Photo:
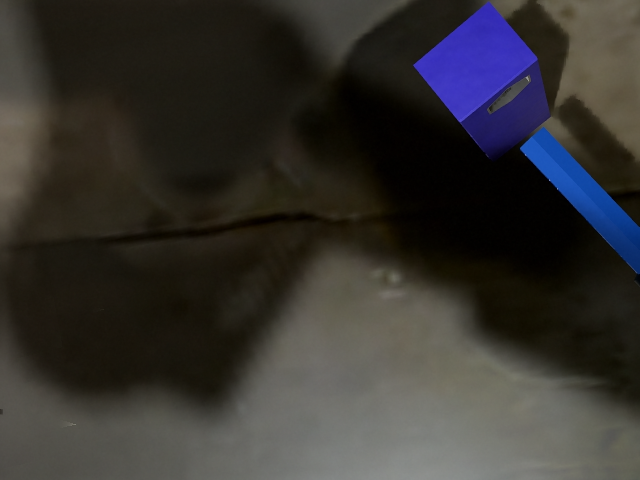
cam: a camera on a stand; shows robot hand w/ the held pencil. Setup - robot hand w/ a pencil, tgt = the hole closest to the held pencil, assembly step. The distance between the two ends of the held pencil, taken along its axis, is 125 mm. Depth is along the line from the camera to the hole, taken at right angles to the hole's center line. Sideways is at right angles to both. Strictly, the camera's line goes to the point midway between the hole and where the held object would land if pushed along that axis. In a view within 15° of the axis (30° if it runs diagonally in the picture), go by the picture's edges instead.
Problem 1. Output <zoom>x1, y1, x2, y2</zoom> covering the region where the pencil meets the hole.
<zoom>420, 40, 630, 250</zoom>
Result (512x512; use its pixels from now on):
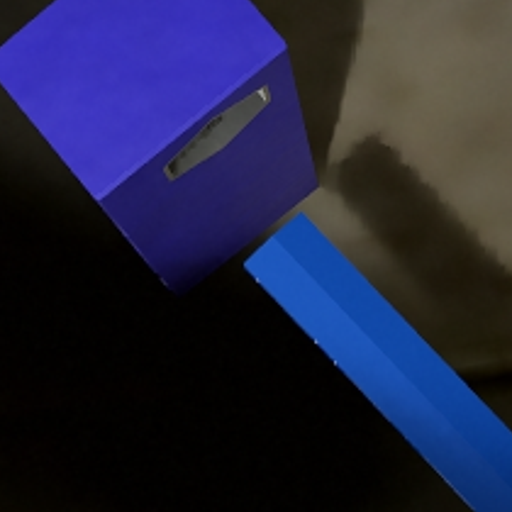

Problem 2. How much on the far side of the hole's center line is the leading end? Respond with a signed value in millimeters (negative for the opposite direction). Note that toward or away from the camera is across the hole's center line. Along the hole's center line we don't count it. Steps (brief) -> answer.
Leading end at [272, 240], hole at [217, 134]
Gap along the axis ≈ 13.9 mm
Pushed straight in, it lands at [192, 143]
Its miss has a component of 8.6 px closer to the camera
Scale that way ≈ 1.93 px/mm
Offset = 8.6 / 1.93 = 4.5 mm
Answer: -4.5

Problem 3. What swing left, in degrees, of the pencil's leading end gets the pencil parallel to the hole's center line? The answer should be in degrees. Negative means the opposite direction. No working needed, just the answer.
-3

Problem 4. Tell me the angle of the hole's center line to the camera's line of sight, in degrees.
78

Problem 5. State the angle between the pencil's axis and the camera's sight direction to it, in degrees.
86

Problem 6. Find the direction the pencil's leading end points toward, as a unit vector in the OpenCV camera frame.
[-0.65, -0.74, 0.15]
